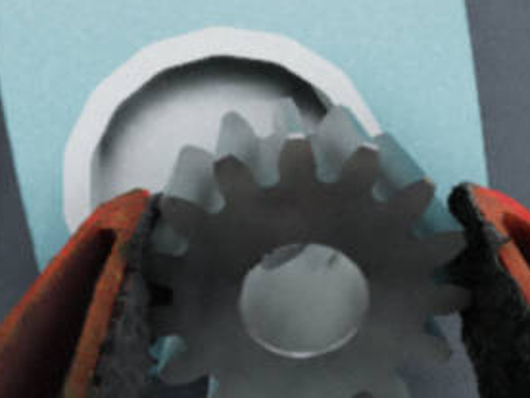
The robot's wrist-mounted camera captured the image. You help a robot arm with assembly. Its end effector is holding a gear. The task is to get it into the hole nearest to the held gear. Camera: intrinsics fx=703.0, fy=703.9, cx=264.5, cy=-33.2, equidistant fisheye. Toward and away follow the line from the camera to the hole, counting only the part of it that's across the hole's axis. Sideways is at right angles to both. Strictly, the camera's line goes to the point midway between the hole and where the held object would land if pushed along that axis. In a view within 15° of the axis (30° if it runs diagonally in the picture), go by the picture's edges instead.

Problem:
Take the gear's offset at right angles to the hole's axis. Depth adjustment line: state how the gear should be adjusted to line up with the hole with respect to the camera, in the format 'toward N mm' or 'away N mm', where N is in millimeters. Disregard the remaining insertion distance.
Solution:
toward 7.2 mm

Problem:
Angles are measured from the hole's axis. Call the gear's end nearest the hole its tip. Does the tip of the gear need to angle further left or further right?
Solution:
Further left

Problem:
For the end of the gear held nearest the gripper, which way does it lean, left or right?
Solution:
left

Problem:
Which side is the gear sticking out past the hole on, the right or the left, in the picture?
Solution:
right

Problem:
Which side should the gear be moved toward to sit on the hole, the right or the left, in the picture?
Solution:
left
